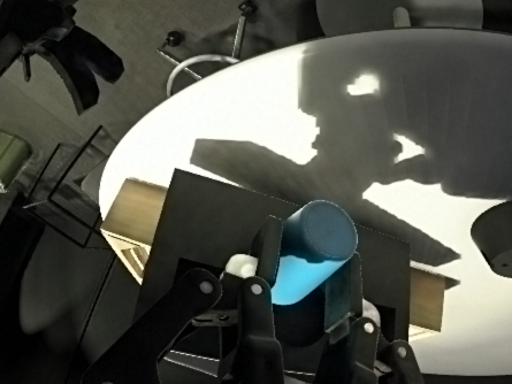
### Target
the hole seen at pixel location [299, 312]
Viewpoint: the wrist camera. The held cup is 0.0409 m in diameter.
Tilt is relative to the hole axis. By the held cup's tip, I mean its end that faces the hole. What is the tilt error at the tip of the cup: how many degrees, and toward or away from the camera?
3° toward the camera
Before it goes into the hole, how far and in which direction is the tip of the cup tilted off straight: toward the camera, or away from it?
3° toward the camera
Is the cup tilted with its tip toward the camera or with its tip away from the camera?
It's tilted 3° with its tip toward the camera.
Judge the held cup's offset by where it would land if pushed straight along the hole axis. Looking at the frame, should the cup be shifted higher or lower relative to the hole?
Lower
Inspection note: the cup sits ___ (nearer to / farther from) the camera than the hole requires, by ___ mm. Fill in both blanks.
Nearer to, 4.3 mm
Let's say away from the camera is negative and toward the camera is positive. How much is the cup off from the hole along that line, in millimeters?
+4.3 mm
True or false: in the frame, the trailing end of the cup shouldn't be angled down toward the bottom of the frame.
False
